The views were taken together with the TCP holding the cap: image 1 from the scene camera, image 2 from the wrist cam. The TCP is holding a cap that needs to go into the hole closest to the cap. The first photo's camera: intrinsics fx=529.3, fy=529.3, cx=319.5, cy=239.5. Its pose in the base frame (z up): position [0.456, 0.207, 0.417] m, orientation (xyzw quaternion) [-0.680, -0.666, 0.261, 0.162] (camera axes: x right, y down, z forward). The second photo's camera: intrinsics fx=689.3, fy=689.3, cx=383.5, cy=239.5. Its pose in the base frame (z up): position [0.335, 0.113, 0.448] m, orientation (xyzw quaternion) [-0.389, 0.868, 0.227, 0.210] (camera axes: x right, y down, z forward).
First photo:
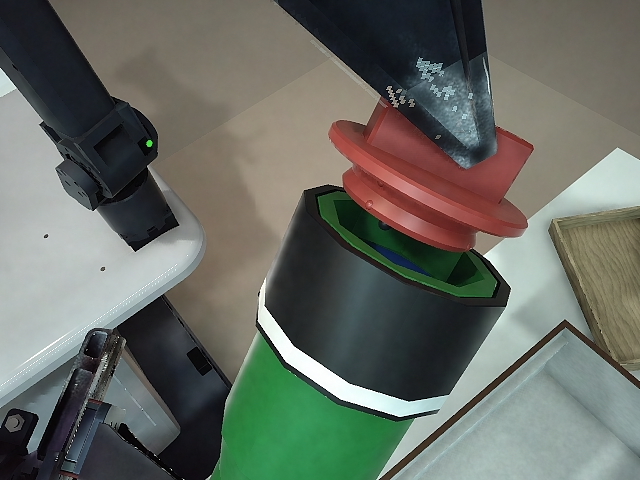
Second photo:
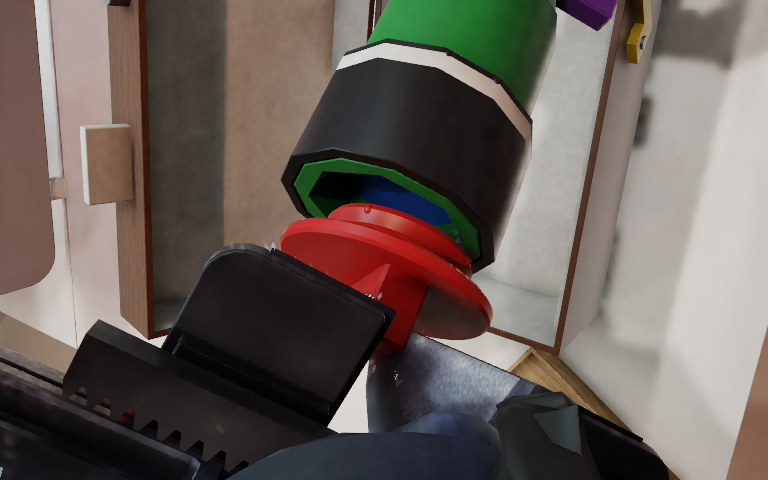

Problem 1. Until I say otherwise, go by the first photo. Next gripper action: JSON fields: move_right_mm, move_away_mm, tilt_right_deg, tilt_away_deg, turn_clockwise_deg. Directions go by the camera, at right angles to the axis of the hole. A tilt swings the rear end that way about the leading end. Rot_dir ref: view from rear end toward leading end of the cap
{"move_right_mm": 3.8, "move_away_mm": -5.1, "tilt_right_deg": -2, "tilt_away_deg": -1, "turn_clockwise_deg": 0}
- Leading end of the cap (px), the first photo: (405, 213)
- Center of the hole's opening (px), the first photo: (407, 238)
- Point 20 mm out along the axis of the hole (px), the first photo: (443, 172)
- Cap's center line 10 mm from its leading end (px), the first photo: (423, 181)
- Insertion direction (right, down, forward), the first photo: [-0.39, 0.85, 0.36]
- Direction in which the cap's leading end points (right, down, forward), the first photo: [-0.42, 0.84, 0.35]
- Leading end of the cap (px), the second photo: (400, 244)
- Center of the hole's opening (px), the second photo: (385, 220)
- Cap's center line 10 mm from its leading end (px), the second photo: (386, 277)
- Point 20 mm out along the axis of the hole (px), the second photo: (356, 285)
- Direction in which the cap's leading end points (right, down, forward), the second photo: [0.37, -0.85, 0.37]
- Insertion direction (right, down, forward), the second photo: [0.36, -0.84, 0.40]
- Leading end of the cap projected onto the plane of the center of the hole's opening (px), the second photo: (407, 229)
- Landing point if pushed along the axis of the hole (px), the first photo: (398, 227)
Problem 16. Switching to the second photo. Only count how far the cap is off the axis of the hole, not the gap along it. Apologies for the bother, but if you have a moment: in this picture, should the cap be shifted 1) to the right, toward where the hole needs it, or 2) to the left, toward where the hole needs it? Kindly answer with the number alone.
2
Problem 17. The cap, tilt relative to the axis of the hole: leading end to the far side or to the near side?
Near side
